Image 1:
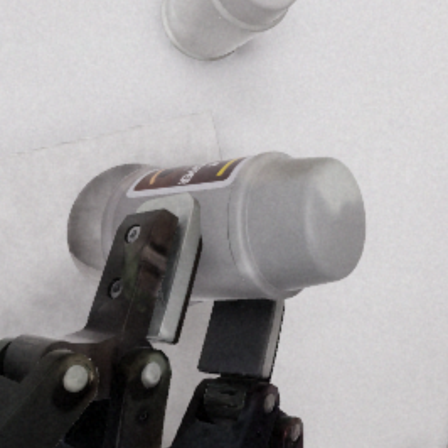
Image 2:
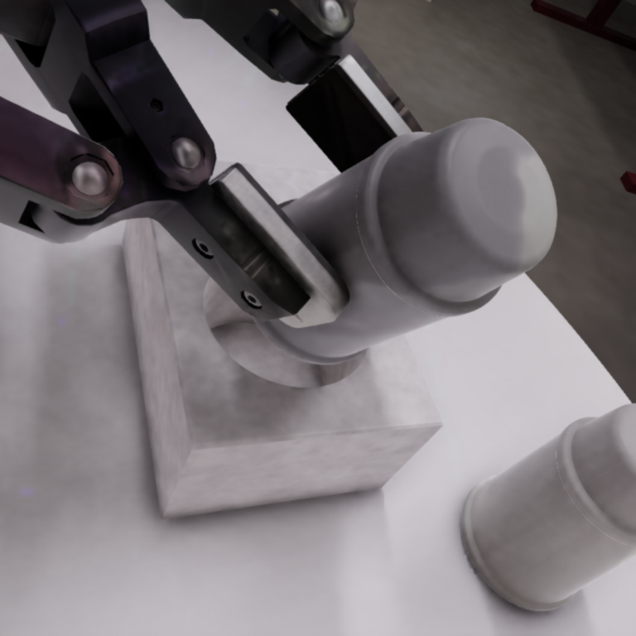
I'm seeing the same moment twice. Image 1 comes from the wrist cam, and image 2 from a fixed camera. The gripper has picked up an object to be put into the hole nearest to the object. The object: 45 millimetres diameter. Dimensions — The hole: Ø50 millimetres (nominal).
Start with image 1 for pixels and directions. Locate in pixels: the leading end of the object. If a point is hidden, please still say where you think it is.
(155, 235)
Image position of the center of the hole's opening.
(135, 232)
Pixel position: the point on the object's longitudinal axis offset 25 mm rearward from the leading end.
(211, 233)
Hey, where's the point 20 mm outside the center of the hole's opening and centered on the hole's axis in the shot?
(150, 242)
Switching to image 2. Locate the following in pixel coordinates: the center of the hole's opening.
(289, 313)
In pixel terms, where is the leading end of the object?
(316, 282)
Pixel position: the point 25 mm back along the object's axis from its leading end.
(367, 256)
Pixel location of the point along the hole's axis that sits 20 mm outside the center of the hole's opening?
(312, 267)
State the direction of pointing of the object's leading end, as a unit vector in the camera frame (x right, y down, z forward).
[-0.48, 0.19, 0.86]
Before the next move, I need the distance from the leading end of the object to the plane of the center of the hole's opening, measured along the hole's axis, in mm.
17.5
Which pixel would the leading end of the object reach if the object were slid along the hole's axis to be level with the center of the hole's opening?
(295, 321)
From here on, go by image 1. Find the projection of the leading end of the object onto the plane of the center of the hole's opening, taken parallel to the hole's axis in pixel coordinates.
(142, 226)
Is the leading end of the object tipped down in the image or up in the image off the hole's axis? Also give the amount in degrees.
9 deg down
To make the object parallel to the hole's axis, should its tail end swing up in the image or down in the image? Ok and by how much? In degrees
9 deg down
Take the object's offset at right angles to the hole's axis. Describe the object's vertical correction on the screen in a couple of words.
Move it down
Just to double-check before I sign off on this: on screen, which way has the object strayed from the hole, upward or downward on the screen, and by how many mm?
Upward, 1.8 mm
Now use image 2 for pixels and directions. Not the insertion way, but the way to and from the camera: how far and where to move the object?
1.6 mm farther from the camera
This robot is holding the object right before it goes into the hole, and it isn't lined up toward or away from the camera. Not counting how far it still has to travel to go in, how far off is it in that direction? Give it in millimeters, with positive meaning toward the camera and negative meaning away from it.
+1.6 mm
